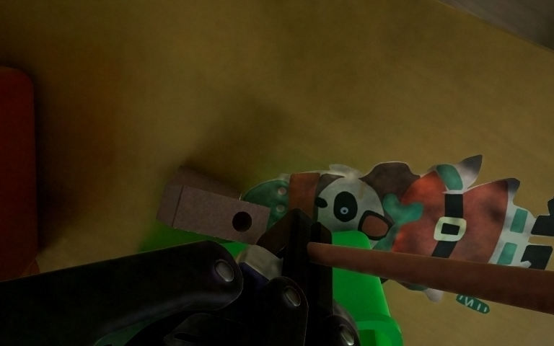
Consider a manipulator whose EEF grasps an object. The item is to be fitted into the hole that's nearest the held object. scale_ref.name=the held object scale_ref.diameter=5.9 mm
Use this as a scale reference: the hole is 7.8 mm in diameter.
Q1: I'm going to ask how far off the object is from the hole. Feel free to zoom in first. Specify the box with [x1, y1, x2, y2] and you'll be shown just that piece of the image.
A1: [200, 180, 300, 280]
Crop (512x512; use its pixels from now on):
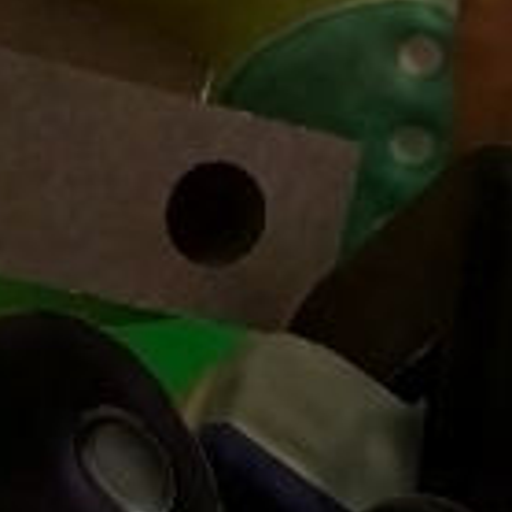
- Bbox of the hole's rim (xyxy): [165, 160, 266, 268]
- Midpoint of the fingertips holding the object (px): [483, 280]
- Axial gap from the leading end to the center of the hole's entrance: 2.5 mm
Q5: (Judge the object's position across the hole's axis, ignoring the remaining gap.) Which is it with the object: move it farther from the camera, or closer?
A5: Move it closer to the camera, 9.0 mm.
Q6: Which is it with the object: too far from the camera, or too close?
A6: Too far from the camera, 9.0 mm.
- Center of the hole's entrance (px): [216, 214]
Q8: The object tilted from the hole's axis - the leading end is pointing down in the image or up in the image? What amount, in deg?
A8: Can't tell exactly from this view: probably between 17 degrees up and 17 degrees down. A closer look or another angle would help.
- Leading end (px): [312, 327]
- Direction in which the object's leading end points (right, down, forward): [-0.40, 0.09, 0.91]
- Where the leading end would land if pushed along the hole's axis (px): [300, 323]
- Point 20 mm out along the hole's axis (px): [311, 237]
